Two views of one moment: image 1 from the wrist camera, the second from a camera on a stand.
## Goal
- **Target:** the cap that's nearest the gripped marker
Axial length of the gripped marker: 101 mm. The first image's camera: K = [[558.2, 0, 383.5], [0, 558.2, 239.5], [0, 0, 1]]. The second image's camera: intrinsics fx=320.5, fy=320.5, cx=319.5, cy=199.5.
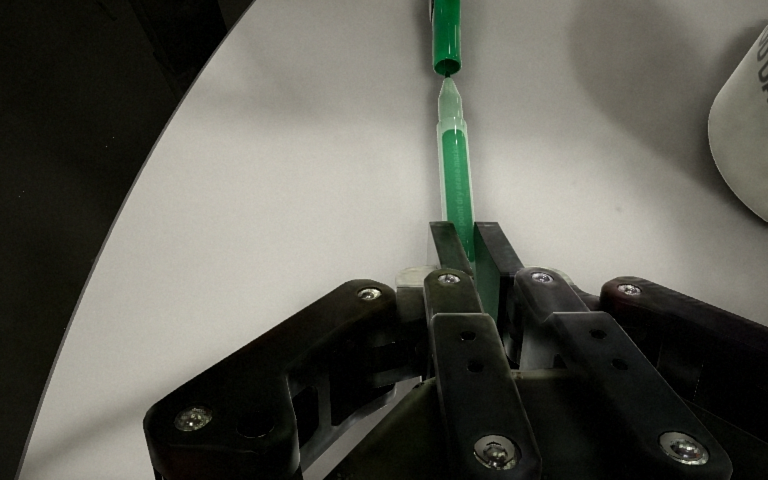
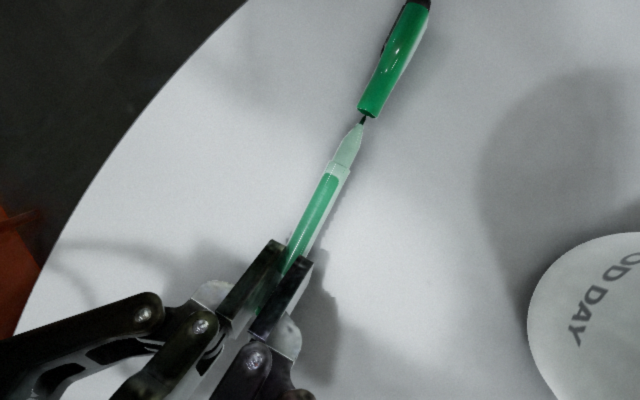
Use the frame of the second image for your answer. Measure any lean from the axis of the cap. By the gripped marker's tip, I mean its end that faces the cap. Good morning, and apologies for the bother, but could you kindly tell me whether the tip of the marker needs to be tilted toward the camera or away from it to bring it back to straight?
Toward

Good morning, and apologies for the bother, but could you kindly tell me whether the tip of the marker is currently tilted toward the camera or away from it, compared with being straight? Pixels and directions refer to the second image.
Away
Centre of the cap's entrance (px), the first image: (447, 67)
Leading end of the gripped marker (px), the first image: (447, 69)
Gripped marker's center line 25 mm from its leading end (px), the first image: (451, 125)
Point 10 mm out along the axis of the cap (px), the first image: (448, 90)
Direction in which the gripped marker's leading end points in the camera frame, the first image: [-0.01, -0.91, 0.41]
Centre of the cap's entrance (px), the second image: (366, 113)
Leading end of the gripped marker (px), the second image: (366, 114)
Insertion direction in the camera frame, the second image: [0.45, -0.89, -0.12]
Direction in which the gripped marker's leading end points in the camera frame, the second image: [0.45, -0.89, -0.06]
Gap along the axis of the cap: 0.3 mm
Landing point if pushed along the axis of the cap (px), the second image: (366, 113)
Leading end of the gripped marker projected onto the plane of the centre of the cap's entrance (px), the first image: (447, 68)

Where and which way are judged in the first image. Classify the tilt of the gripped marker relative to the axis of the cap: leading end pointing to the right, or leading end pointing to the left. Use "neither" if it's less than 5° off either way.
neither

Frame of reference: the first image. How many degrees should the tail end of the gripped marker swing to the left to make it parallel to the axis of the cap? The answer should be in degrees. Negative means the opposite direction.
1
